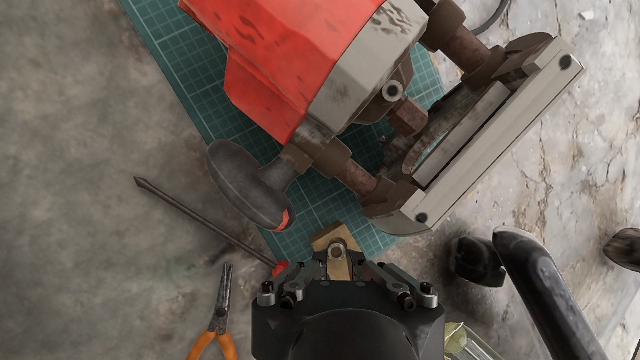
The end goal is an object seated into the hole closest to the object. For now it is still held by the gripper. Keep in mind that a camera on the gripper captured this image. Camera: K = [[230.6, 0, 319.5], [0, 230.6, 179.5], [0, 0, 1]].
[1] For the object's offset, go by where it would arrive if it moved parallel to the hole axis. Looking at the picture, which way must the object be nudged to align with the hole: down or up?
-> Up
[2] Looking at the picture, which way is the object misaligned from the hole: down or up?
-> Down
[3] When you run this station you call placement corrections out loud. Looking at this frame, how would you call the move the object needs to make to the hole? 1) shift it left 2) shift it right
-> 2
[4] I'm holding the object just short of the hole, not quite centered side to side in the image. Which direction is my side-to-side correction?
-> Rightward.
